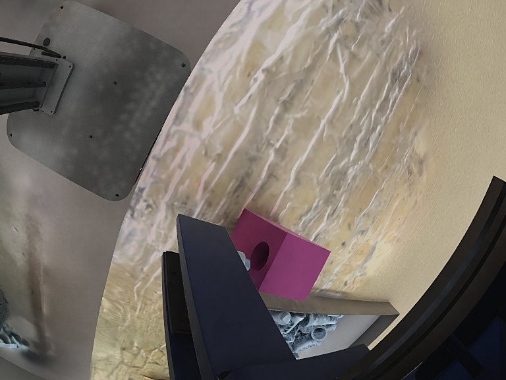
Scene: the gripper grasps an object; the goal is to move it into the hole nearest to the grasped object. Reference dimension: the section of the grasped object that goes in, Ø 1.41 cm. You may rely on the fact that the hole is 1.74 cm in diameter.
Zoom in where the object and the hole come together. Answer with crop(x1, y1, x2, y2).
crop(220, 240, 320, 340)
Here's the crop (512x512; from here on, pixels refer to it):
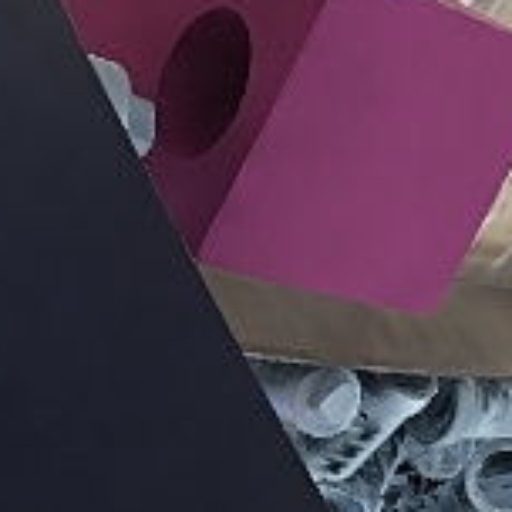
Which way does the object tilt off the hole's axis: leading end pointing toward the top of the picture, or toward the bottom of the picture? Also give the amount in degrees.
2° up
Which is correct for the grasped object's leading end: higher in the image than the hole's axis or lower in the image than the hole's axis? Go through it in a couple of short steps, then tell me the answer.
Leading end at (139, 139), hole at (200, 83)
Gap along the axis ≈ 4.0 mm
Pushed straight in, it lands at (169, 148)
Its miss has a component of 72.0 px toward the bottom of the picture
Scale that way ≈ 9.2 px/mm
Offset = 72.0 / 9.2 = 7.8 mm
Final answer: Lower
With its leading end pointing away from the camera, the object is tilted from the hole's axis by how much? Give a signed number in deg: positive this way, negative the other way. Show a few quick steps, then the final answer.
Leading end at (139, 139)
10 mm back along its center line: (54, 112)
If it were straight, that would be at (59, 112)
The difference has a component of 5.8 px further from the camera
At about 4.2 px/mm, that's 5.8 / 4.2 = 1.4 mm
Its back end leans asin(1.4 / 10) = 8° that way, so its leading end points nearer to the camera
Final answer: -8
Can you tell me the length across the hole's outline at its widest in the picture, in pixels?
161
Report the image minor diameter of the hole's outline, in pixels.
85
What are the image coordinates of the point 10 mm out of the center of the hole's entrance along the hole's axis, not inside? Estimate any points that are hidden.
(123, 55)
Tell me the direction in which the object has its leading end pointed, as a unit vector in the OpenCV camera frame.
[0.88, 0.38, 0.28]
